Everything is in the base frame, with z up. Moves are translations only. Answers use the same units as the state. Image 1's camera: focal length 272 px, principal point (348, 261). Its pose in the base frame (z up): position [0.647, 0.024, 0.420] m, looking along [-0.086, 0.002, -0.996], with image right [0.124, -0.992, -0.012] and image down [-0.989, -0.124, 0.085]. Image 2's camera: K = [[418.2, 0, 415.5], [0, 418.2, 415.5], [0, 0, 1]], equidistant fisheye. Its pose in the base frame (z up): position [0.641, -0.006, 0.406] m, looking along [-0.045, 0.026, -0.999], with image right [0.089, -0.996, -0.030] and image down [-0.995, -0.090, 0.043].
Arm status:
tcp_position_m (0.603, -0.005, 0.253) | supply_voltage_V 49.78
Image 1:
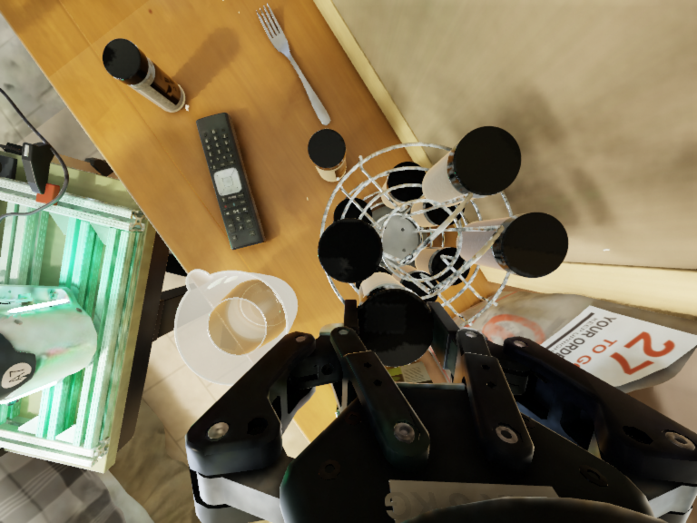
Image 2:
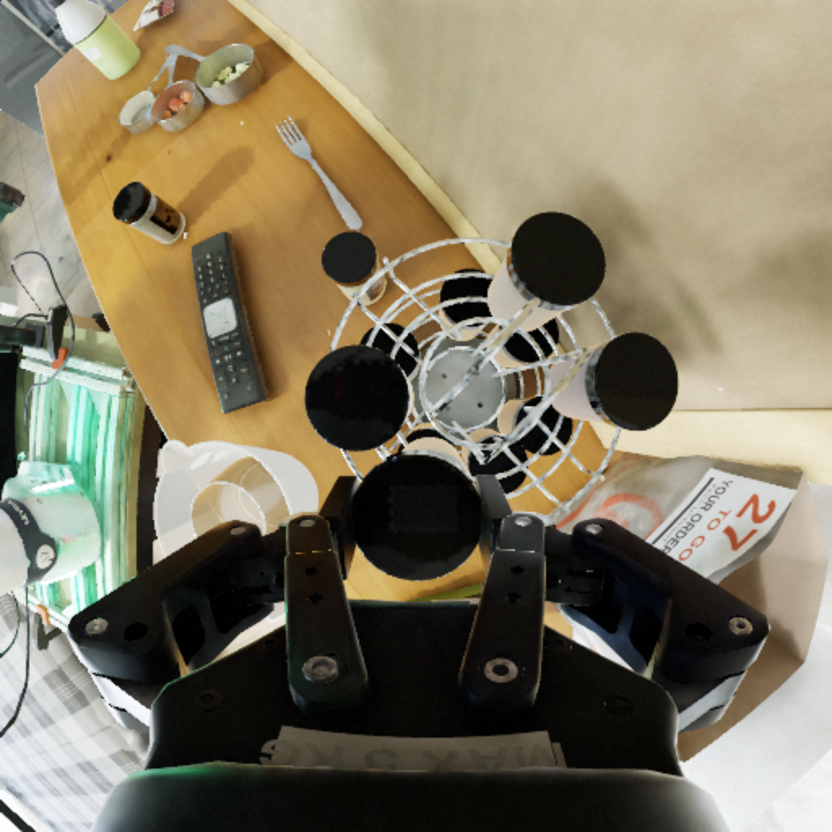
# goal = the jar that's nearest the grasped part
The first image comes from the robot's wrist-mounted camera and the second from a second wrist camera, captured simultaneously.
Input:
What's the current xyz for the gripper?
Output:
(0.603, -0.005, 0.253)
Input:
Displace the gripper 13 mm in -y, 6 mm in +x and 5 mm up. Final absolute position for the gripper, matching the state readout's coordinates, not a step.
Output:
(0.609, -0.018, 0.258)
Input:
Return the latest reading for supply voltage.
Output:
49.78 V
